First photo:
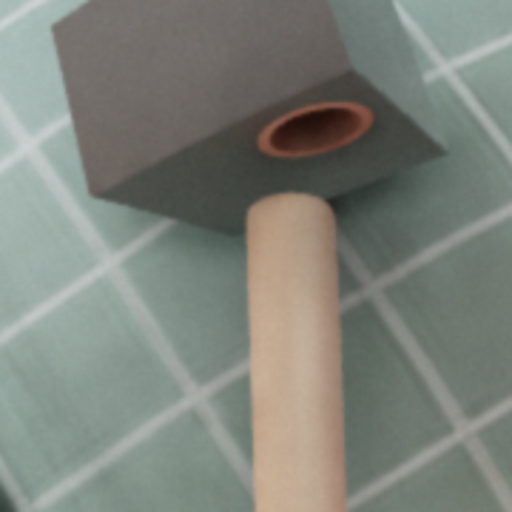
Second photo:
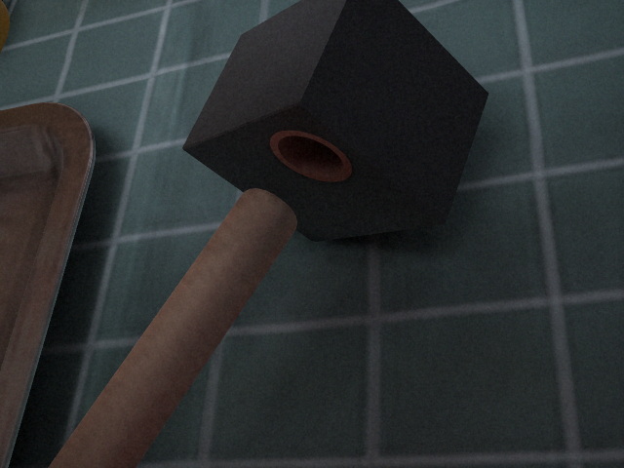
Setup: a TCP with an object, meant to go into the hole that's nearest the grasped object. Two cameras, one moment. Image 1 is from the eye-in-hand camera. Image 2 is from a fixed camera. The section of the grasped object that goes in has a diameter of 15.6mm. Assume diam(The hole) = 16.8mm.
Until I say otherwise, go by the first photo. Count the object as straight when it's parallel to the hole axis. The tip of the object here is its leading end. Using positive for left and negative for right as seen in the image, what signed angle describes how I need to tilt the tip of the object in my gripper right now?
12°
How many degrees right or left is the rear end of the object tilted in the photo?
12° left.
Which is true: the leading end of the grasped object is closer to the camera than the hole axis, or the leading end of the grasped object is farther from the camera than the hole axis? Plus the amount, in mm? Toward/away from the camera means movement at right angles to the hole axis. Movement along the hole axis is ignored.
Farther, 4.4 mm
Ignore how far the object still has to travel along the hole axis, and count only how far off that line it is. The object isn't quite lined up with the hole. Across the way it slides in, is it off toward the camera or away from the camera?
away
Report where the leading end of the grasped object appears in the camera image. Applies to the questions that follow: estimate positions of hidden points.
(289, 203)
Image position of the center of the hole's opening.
(315, 130)
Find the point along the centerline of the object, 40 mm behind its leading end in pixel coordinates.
(298, 420)
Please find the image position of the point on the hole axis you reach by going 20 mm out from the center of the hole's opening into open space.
(346, 230)
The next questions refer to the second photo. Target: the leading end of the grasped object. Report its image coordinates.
(275, 202)
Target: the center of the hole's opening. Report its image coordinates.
(310, 157)
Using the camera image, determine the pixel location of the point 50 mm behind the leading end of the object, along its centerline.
(154, 378)
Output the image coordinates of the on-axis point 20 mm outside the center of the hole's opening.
(279, 228)
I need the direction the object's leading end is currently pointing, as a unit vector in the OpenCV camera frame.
[0.53, -0.80, 0.27]
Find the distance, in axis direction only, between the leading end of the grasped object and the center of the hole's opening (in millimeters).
10.7 mm
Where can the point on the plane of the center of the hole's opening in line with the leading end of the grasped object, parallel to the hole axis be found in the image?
(291, 166)
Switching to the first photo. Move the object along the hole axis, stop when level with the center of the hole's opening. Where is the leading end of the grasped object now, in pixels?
(274, 152)
